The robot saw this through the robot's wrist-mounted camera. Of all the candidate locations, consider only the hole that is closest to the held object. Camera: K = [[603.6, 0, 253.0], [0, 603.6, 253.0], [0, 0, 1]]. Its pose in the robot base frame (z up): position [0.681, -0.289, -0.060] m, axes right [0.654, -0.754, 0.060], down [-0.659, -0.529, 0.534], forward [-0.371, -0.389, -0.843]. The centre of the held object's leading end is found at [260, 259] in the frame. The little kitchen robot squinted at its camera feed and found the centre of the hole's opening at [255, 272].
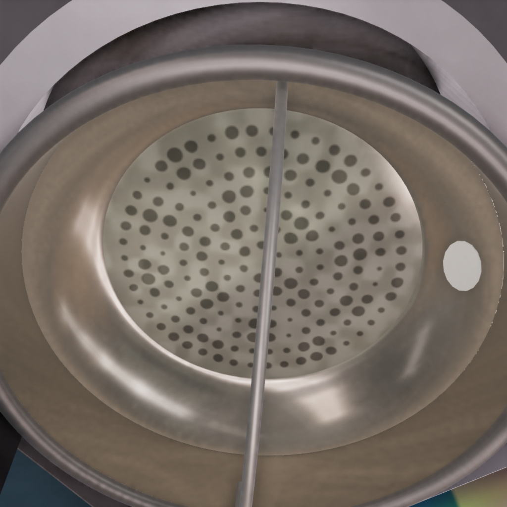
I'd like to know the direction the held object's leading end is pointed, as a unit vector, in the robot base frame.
[0.07, -0.08, -0.99]
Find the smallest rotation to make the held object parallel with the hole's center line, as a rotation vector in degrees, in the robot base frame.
[4, 4, 0]
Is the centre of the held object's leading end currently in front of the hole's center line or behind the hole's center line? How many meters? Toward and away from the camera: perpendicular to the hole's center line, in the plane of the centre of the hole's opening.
in front, 0.0033 m
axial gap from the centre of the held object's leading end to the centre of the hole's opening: 0.0023 m
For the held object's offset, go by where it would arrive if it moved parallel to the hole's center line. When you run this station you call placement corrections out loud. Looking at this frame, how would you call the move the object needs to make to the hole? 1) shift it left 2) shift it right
1
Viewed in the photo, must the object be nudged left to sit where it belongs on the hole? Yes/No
Yes
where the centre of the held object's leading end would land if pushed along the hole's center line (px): [259, 247]
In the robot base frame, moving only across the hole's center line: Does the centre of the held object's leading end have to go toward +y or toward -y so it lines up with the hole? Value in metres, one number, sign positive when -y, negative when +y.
0.0019
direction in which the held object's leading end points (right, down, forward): [0.04, -0.54, 0.84]
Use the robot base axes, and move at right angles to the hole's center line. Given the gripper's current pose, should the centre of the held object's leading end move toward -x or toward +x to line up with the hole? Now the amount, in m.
-x, 0.0027 m
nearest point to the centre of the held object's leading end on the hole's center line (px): [257, 284]
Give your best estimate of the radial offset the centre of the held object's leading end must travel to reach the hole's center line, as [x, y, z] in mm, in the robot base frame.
[-2.7, -1.9, 0.0]
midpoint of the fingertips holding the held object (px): [257, 316]
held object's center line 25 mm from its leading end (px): [248, 447]
